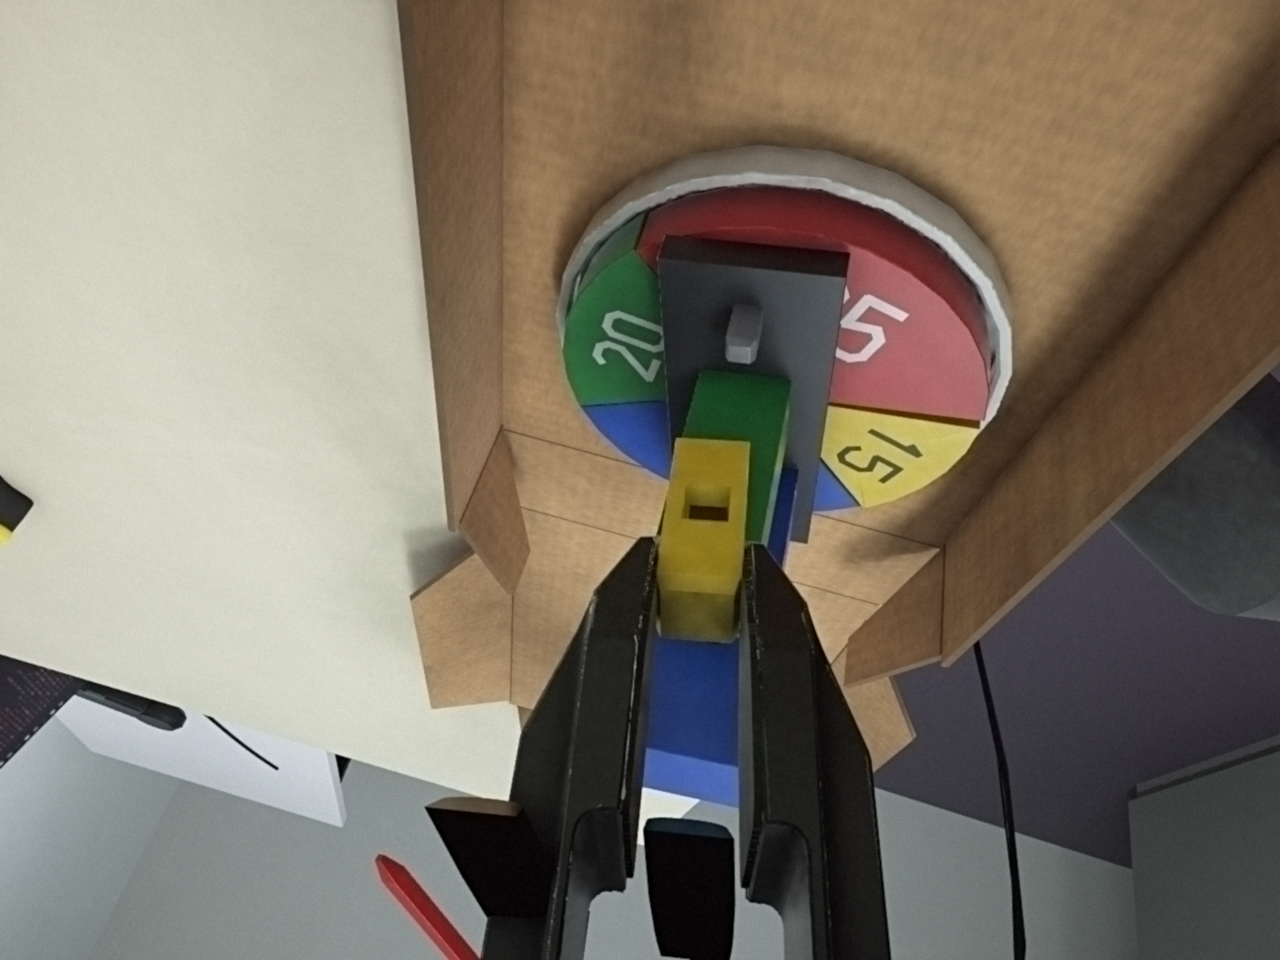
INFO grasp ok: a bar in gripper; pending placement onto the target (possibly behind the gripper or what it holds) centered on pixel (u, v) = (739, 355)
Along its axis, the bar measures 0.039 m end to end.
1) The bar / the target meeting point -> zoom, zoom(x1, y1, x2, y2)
zoom(520, 250, 880, 610)
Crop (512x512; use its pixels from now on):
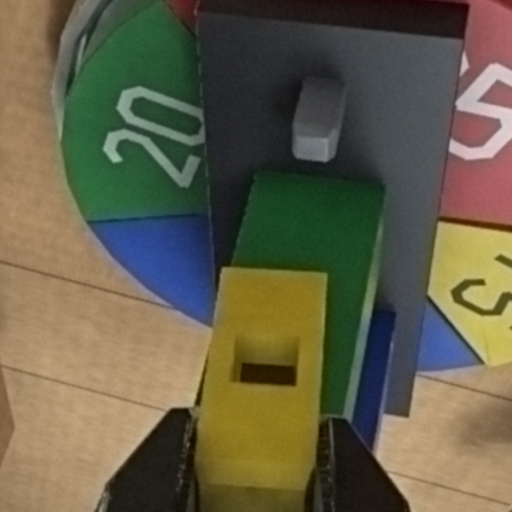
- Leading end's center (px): (272, 309)

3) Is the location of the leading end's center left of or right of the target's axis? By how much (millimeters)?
Left, 0.1 mm
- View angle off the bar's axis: 39°
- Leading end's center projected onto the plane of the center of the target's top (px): (311, 147)
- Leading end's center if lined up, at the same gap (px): (273, 311)
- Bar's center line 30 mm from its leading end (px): (256, 467)
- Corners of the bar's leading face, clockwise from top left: (222, 265), (326, 271), (321, 350), (222, 344)

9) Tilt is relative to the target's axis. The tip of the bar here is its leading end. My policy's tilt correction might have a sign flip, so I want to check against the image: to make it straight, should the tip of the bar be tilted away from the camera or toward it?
The tip should be tilted toward the camera.

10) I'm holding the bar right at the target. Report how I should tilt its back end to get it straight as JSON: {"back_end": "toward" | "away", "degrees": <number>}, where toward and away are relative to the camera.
{"back_end": "away", "degrees": 15}

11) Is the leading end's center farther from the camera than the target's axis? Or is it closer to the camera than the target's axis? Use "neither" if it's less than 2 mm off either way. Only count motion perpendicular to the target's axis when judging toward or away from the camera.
neither
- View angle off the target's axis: 47°

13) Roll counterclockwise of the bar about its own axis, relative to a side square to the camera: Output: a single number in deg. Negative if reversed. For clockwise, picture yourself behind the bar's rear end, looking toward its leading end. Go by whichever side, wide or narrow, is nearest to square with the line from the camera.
3

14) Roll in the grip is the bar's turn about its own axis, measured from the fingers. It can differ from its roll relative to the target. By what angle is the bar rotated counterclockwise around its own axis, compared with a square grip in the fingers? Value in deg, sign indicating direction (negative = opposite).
1
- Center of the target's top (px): (311, 149)

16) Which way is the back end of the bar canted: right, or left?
It's canted right.

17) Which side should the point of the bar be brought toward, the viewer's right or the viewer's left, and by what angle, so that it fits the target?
The viewer's right, 5°
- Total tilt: 16°
